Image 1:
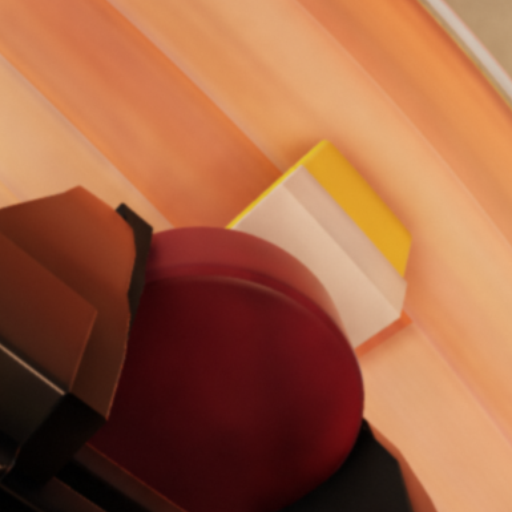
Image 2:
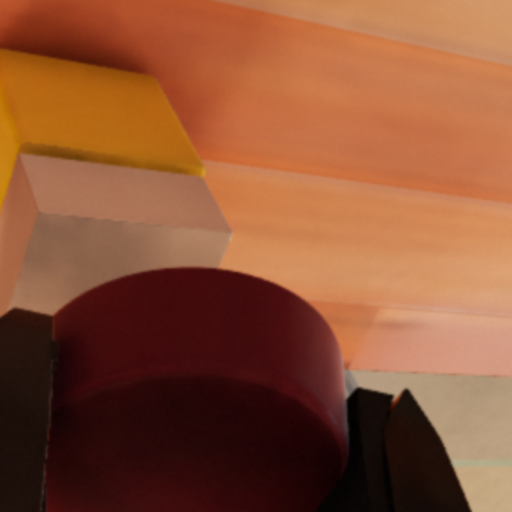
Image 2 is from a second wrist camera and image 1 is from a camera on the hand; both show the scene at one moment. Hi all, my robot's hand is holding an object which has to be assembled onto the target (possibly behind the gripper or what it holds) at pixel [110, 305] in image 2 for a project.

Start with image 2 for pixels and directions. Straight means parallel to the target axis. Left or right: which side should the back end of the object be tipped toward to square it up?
Right

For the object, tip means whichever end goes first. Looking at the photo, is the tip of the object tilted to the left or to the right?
To the right.

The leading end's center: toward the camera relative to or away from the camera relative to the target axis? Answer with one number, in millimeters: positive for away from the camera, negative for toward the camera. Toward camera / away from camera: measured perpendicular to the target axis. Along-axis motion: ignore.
-1.8

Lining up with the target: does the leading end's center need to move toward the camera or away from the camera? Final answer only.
Away

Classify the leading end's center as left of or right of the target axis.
Right

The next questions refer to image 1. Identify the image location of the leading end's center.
(205, 353)

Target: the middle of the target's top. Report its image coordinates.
(279, 301)

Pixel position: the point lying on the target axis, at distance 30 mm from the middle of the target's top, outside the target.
(220, 396)

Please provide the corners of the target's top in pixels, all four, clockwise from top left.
(166, 288), (281, 181), (402, 318), (277, 402)

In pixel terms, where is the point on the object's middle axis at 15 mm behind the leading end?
(197, 414)

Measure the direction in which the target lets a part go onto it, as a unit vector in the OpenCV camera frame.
[0.33, -0.54, 0.78]

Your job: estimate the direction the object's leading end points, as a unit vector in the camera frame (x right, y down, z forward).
[0.05, -0.58, 0.81]

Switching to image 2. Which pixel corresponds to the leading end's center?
(185, 371)

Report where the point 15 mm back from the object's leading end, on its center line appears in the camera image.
(188, 468)

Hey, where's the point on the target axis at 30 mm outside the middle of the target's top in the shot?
(169, 460)

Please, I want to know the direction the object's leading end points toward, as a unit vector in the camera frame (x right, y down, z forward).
[-0.07, -0.69, 0.72]

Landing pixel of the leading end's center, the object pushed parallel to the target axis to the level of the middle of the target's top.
(146, 280)

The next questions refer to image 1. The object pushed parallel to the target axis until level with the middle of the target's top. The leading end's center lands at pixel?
(244, 299)

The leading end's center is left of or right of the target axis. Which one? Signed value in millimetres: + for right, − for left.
-6.2

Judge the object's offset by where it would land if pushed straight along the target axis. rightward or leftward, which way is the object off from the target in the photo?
leftward
